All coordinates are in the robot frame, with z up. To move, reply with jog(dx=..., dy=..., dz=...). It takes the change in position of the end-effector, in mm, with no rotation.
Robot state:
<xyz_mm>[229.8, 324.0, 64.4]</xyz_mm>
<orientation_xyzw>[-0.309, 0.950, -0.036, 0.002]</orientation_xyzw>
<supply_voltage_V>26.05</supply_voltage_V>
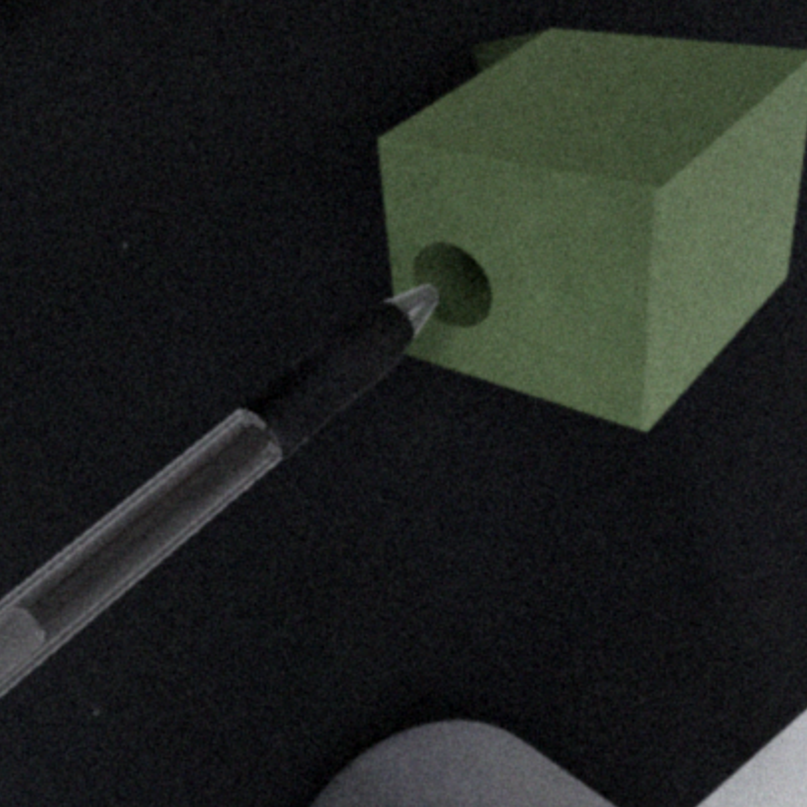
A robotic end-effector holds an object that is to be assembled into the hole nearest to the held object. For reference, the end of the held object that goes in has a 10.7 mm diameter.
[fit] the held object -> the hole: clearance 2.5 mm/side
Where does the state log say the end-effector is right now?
[229.8, 324.0, 64.4]
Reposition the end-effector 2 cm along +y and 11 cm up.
jog(dx=0.0, dy=20.0, dz=110.0)
